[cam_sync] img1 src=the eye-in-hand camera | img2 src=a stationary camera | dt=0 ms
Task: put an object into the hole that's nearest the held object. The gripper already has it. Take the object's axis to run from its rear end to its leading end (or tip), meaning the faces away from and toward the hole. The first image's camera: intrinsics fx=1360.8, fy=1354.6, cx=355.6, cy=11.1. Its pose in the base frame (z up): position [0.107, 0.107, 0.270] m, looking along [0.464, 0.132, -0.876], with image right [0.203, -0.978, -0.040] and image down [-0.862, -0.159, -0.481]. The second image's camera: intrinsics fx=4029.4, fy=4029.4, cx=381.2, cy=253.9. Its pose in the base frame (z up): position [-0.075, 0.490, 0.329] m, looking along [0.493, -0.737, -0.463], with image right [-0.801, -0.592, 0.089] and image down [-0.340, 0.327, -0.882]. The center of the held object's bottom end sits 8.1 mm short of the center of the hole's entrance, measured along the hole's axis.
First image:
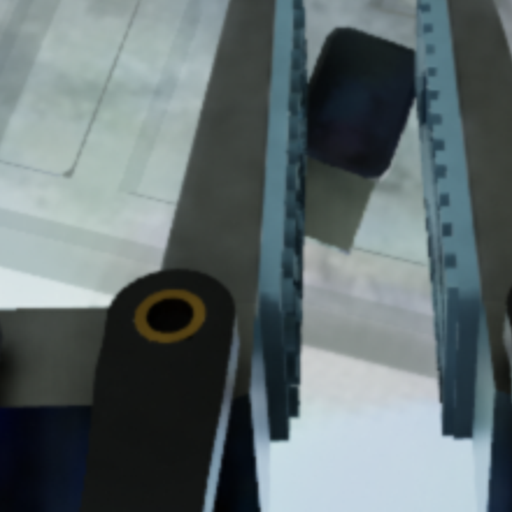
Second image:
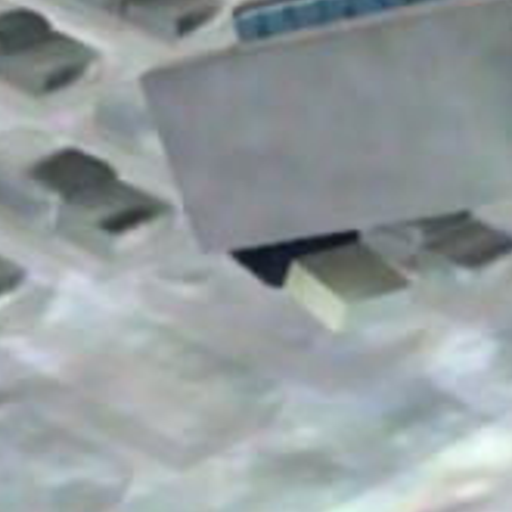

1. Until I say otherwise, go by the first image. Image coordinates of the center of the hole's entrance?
(395, 141)

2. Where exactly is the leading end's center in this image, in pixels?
(345, 143)

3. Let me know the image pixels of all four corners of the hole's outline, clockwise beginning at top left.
(361, 26), (487, 53), (433, 267), (298, 234)

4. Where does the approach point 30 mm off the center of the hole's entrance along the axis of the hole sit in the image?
(392, 47)

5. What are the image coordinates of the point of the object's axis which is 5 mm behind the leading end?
(344, 136)

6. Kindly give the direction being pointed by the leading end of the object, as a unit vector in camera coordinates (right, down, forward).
[0.01, 0.28, 0.96]

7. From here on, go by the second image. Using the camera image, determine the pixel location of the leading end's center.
(290, 267)

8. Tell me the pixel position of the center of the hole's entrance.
(282, 294)

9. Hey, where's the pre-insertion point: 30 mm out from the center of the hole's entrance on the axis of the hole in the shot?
(301, 80)

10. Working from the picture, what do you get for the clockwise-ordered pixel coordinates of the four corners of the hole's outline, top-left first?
(130, 269), (232, 223), (436, 320), (336, 371)

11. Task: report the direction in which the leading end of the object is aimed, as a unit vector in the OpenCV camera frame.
[-0.29, 0.81, 0.50]

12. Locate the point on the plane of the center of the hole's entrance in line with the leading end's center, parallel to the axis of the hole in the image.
(284, 324)

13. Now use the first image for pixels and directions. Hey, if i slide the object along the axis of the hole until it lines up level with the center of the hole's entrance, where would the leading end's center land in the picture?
(348, 165)

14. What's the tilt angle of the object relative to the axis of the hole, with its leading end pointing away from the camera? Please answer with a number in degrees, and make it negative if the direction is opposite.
13

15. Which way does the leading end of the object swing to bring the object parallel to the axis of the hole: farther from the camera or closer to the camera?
Closer

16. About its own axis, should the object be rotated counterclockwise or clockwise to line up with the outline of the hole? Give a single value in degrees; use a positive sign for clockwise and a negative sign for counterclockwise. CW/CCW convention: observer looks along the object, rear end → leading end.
-6

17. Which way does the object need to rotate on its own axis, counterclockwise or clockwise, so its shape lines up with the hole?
Counterclockwise

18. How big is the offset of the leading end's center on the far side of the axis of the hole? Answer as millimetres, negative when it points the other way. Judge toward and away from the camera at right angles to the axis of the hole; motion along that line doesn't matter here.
-3

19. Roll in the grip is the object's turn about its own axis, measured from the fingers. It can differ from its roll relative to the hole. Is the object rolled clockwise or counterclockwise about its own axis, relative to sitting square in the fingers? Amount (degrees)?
21° clockwise

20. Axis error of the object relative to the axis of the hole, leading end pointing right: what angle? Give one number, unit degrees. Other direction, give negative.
-1
